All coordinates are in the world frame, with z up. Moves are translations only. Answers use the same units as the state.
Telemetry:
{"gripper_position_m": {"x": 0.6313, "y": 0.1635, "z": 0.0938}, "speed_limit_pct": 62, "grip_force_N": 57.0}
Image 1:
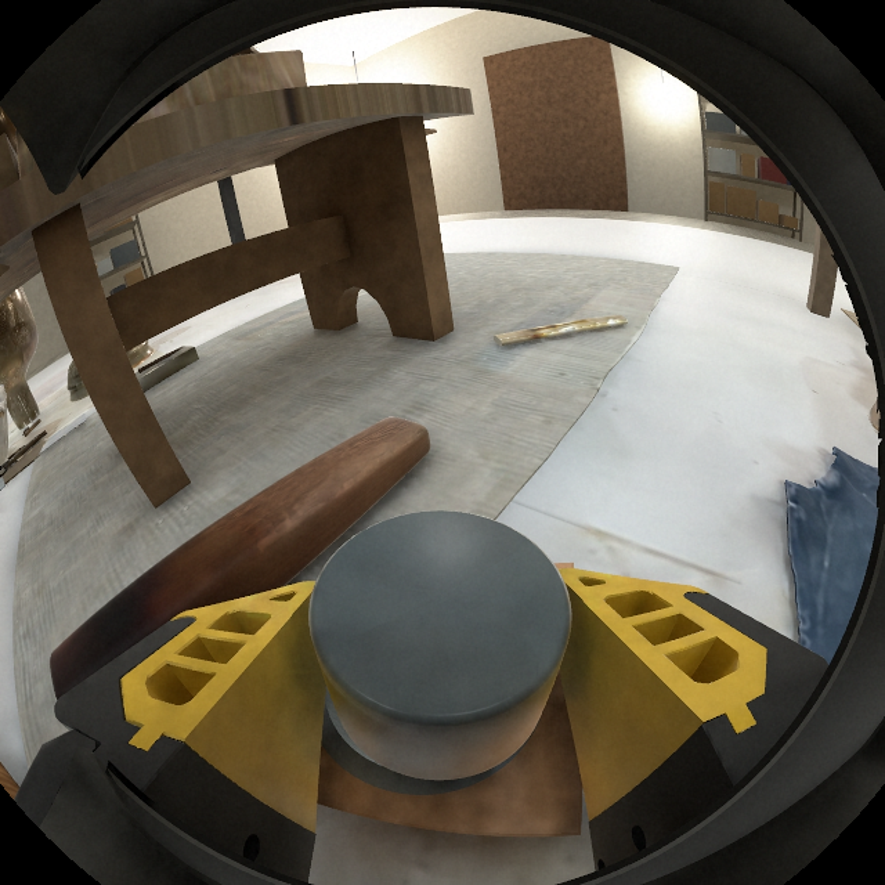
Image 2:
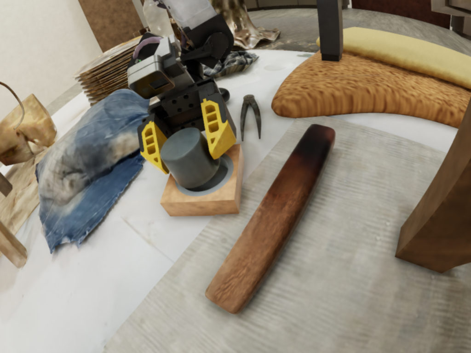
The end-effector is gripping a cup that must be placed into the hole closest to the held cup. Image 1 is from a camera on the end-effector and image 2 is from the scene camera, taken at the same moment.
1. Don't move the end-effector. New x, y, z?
{"x": 0.6313, "y": 0.1635, "z": 0.0938}
